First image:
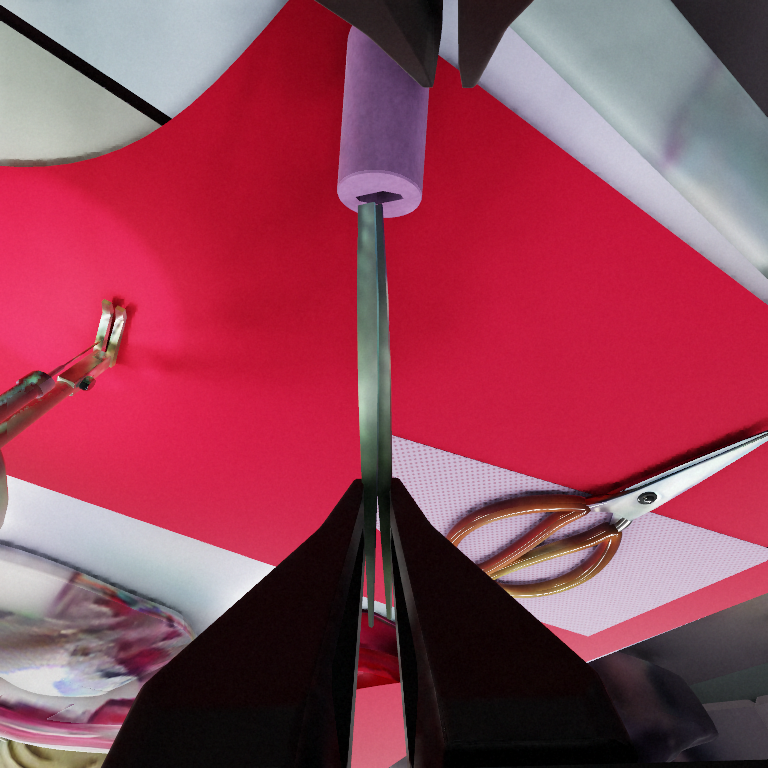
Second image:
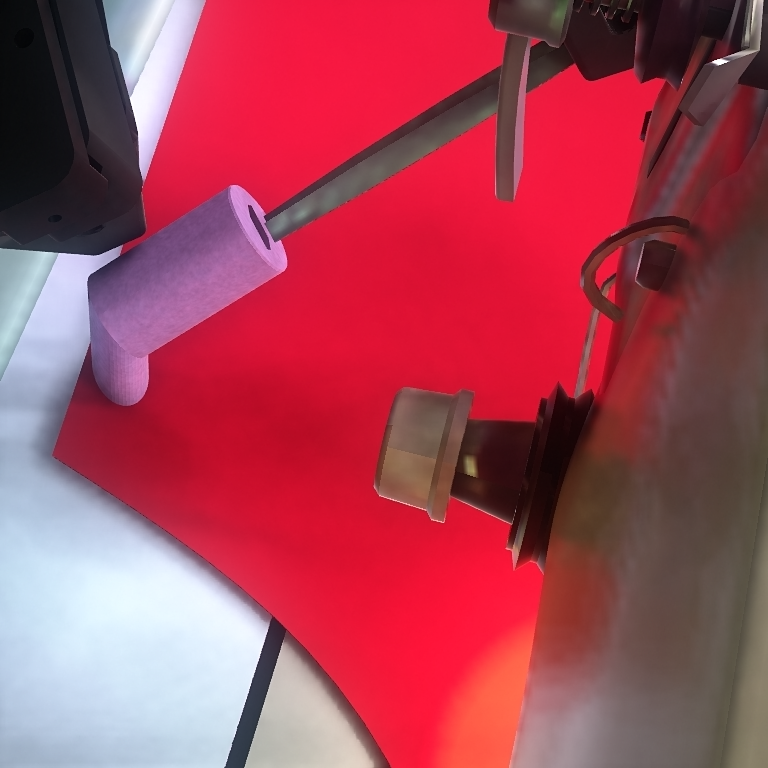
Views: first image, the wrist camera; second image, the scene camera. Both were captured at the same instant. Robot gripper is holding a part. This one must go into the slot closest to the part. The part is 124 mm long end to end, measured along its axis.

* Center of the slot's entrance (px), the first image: [379, 197]
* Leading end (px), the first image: [370, 203]
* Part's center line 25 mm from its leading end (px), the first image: [372, 297]
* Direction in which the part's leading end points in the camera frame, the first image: [-0.02, -1.00, -0.10]
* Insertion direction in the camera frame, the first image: [0.07, -1.00, 0.01]
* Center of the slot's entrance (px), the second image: [259, 227]
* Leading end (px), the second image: [268, 230]
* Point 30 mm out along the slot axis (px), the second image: [367, 159]
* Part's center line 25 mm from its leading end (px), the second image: [361, 173]
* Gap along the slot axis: 2 mm
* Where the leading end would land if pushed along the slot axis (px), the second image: [261, 234]
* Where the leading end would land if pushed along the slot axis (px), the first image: [370, 196]
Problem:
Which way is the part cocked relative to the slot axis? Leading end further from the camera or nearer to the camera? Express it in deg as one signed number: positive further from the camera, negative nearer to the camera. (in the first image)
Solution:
-6
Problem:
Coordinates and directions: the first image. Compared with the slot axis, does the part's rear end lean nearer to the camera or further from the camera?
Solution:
Further
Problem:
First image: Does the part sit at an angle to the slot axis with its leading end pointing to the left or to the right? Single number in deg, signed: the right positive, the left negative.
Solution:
-5
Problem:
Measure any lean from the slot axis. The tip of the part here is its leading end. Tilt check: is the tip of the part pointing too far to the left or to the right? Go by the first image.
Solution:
left
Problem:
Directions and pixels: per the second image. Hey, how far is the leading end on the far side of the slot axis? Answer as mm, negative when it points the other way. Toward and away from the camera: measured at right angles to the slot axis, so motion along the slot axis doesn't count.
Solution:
-2
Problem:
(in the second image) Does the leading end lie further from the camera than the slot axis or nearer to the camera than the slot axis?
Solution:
Nearer
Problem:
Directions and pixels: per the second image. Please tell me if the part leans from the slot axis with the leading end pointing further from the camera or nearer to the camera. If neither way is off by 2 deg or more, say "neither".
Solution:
Nearer
